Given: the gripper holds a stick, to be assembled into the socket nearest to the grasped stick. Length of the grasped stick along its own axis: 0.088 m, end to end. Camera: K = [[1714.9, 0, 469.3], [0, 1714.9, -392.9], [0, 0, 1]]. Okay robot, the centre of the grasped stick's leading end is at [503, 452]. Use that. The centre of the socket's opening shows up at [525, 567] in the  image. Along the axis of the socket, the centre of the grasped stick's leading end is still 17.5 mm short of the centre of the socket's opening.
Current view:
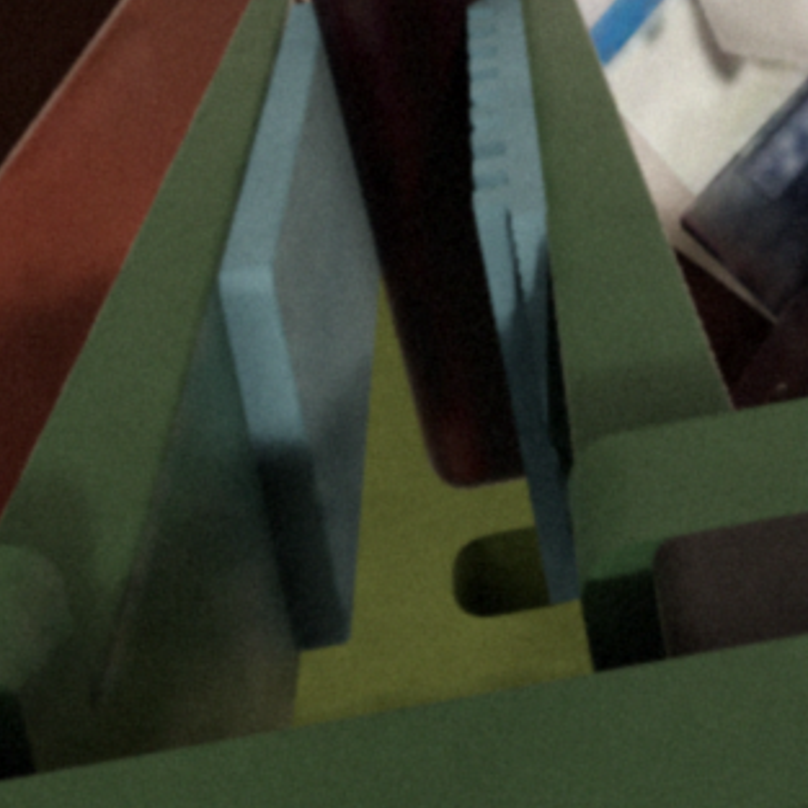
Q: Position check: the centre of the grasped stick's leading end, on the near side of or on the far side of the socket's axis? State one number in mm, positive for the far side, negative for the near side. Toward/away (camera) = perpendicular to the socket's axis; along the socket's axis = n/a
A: -8.9

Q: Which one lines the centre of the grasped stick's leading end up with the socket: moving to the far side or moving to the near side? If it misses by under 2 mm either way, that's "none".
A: far side

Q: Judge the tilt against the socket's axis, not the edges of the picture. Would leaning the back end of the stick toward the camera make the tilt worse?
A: Yes

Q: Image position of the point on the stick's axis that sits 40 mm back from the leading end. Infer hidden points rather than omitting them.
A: [419, 89]

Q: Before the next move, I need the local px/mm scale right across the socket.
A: 10.6

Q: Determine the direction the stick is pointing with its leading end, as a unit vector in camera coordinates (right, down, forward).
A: [0.17, 0.91, 0.38]

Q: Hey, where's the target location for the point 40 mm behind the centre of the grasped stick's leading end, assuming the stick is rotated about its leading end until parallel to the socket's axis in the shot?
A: [416, 22]
